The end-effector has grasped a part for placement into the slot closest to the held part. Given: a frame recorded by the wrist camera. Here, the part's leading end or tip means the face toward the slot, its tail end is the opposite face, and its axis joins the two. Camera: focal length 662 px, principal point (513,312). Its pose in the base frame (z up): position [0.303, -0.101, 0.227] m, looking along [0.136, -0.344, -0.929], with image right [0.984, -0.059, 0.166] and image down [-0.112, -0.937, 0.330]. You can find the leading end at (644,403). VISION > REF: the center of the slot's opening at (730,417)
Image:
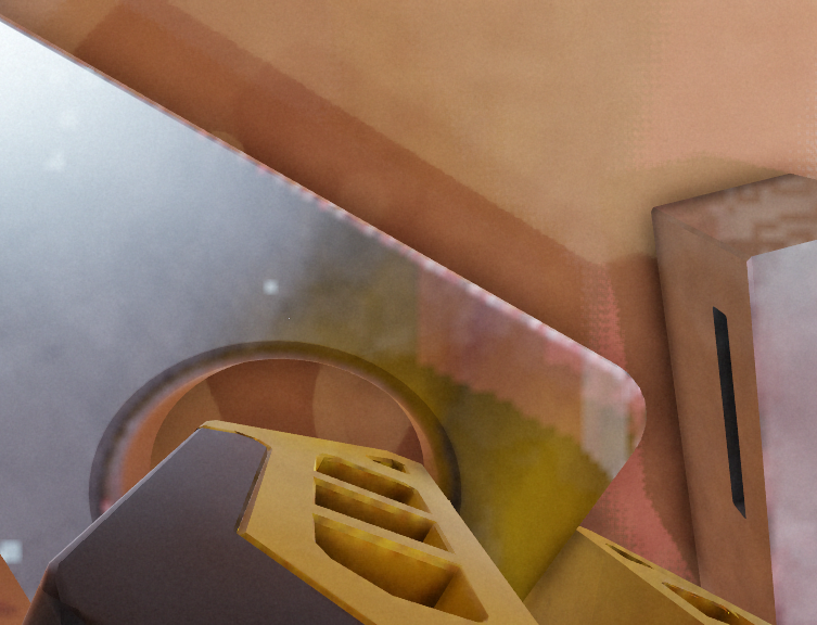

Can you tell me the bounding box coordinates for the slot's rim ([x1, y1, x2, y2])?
[712, 305, 746, 520]
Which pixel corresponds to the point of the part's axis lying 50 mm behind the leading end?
(265,507)
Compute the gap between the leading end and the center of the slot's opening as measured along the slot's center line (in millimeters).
15.3 mm
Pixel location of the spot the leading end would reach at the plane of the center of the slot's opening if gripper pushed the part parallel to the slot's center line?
(752,374)
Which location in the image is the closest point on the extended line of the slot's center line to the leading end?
(634,444)
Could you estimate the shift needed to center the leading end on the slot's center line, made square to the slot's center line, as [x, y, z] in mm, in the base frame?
[1.7, -11.5, -8.6]
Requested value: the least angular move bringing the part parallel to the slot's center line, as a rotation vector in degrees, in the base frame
[0, 0, 0]
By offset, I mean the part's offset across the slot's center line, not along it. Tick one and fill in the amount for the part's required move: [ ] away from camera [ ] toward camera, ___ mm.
Away from camera, 13.5 mm
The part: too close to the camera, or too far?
Too close
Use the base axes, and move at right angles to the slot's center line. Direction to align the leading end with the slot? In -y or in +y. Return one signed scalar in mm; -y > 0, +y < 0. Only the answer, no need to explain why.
11.5
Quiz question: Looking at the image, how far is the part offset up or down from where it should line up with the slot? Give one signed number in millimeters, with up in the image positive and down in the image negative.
+5.0 mm
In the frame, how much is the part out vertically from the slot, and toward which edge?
5.0 mm, toward the top edge
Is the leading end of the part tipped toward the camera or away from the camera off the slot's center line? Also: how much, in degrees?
0°
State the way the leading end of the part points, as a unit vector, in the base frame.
[0.99, 0.15, 0.00]
